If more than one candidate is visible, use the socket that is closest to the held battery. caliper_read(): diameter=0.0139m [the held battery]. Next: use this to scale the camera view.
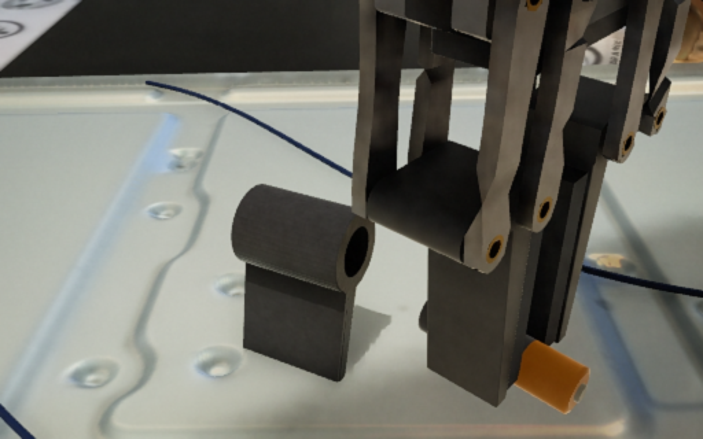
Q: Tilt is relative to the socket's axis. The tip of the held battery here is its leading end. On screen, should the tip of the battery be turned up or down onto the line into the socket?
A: down
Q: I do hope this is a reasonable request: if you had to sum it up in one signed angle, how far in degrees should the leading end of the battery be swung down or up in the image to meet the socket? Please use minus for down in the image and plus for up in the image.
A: -11°
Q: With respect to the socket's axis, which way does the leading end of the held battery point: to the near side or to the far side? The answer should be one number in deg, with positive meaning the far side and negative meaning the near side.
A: 8
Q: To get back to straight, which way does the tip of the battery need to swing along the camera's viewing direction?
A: Toward the camera
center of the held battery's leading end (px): (429, 308)
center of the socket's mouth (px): (356, 251)
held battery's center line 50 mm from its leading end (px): (581, 393)
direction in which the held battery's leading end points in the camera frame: [-0.75, -0.39, 0.54]
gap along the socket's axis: 27.8 mm
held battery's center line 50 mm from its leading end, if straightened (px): (598, 360)
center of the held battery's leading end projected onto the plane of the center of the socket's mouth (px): (348, 283)
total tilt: 14°
